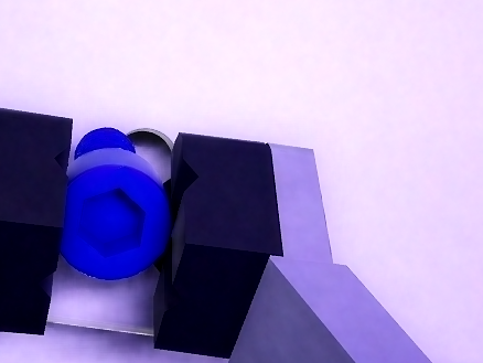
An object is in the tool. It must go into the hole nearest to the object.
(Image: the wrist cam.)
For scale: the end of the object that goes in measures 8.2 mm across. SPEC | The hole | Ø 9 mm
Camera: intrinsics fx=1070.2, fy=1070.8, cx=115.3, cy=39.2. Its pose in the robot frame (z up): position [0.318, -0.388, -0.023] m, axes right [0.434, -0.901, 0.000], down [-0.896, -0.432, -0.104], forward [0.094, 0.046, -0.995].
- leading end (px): (105, 157)
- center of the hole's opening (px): (145, 162)
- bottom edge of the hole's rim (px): (145, 196)
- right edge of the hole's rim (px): (178, 162)
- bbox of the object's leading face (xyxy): [74, 127, 136, 187]
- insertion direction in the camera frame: [0.00, 0.10, 0.99]
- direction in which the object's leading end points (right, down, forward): [-0.04, -0.13, 0.99]
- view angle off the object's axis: 14 degrees

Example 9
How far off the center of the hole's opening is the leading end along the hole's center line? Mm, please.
Unclear from nearly end-on: roughly 0 to 9 mm. A side view would settle it.
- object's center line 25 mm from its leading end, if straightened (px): (103, 158)
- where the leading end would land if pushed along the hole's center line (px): (105, 157)
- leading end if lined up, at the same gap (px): (145, 162)

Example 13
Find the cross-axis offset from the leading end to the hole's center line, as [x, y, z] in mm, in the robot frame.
[1.7, -5.1, 0.0]

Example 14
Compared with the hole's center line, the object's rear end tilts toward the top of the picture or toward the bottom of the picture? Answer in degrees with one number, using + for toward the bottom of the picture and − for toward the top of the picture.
14

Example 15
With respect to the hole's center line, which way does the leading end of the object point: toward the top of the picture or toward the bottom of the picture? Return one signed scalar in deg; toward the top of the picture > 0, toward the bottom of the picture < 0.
14

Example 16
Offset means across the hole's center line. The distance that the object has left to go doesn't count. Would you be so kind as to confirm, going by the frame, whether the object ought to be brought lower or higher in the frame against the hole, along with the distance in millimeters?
Lower, 0.7 mm

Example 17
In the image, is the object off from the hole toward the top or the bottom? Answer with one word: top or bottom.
top

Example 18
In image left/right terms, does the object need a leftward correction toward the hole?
No

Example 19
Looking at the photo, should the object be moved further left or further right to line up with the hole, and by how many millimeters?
Further right, 5.4 mm

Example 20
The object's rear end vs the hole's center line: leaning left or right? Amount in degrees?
right, 2 degrees

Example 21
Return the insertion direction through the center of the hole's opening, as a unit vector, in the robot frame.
[0.00, 0.00, -1.00]

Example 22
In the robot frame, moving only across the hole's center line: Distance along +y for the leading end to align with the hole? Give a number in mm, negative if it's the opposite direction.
-5.1
